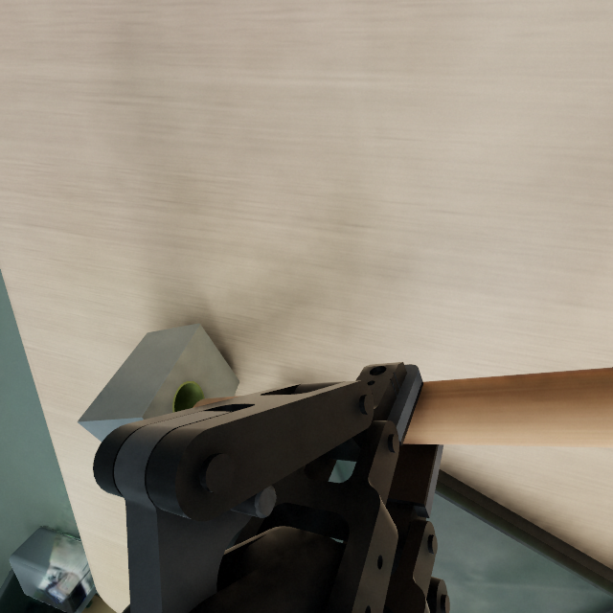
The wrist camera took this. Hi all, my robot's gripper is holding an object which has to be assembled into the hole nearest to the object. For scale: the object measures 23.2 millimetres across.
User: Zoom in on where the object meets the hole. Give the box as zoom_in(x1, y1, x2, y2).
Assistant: zoom_in(140, 360, 250, 470)
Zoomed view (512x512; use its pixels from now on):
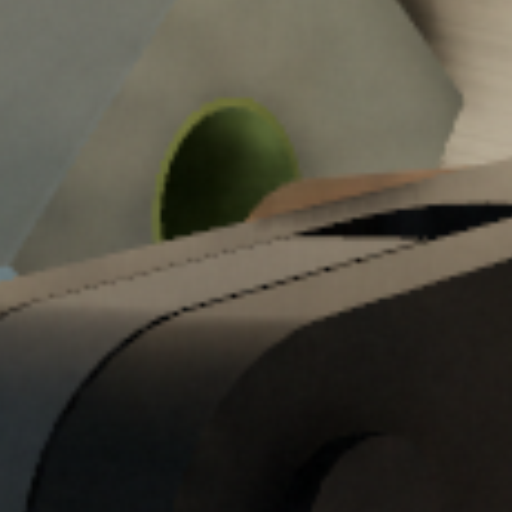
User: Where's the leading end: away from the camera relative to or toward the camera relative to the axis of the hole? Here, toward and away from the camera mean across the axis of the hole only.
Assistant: away
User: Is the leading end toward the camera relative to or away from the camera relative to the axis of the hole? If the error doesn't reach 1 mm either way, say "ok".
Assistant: away
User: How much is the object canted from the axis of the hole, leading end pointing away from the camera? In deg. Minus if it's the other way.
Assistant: +12
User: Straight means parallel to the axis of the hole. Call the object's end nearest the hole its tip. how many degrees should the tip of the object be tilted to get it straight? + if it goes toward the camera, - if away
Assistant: +12°
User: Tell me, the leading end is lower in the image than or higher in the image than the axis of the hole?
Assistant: lower
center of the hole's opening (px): x=232, y=207
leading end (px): x=300, y=272
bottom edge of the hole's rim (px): x=229, y=312
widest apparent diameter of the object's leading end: 193 px
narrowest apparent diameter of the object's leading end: 143 px
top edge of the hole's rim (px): x=235, y=106
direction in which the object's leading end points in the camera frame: [-0.83, 0.20, 0.52]
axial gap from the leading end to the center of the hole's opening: 6.3 mm
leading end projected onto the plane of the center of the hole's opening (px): x=260, y=275
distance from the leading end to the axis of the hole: 10.2 mm
